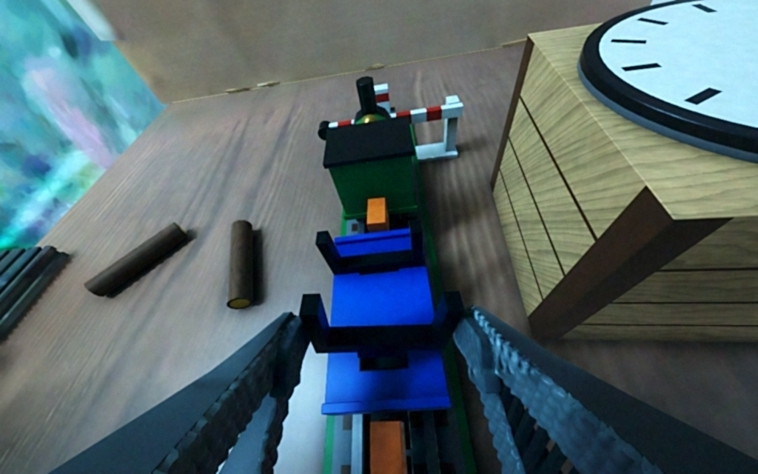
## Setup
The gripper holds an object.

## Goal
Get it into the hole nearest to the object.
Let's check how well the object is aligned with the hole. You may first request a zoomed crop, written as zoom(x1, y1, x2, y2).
zoom(310, 280, 430, 400)
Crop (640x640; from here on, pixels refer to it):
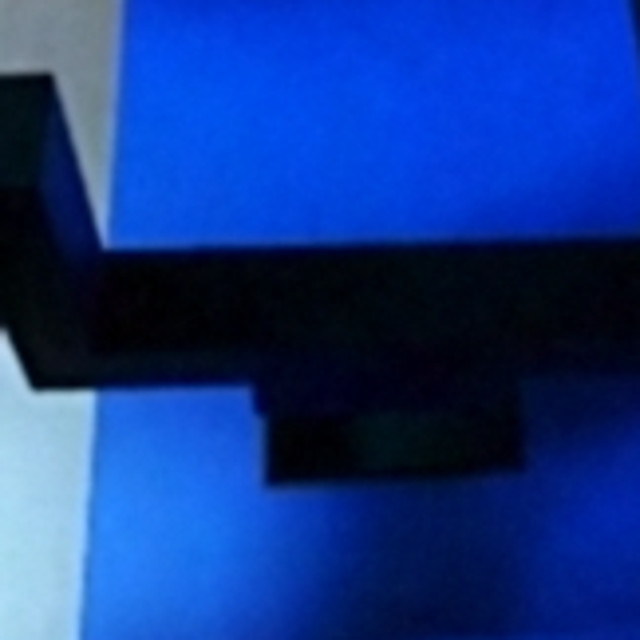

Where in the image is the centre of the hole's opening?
(389, 410)

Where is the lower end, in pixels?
(374, 373)

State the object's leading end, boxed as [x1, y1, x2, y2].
[259, 326, 492, 422]

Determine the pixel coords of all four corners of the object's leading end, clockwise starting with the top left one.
(260, 333), (484, 326), (492, 415), (259, 422)

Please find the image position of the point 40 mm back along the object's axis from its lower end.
(385, 141)

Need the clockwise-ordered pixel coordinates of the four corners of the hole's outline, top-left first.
(272, 363), (502, 344), (513, 460), (272, 478)

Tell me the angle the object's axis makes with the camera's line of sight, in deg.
19.9°

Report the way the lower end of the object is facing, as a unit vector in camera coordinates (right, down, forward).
[-0.01, 0.69, 0.73]

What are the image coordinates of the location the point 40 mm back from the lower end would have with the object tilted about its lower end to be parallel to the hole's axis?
(282, 217)

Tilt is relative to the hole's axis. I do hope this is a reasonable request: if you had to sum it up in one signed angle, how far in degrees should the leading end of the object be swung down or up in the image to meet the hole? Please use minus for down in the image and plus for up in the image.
+6.9°

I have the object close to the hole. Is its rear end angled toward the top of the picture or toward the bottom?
Top

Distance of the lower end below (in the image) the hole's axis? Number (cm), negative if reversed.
-0.04

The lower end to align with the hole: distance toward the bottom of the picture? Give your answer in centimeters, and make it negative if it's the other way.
0.04

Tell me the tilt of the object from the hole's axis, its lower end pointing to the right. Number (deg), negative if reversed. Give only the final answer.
-9.2

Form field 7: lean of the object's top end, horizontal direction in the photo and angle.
Right, 9.2°

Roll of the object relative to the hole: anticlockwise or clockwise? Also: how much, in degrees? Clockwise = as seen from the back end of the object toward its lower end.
0.0°

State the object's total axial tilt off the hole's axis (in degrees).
11.5°
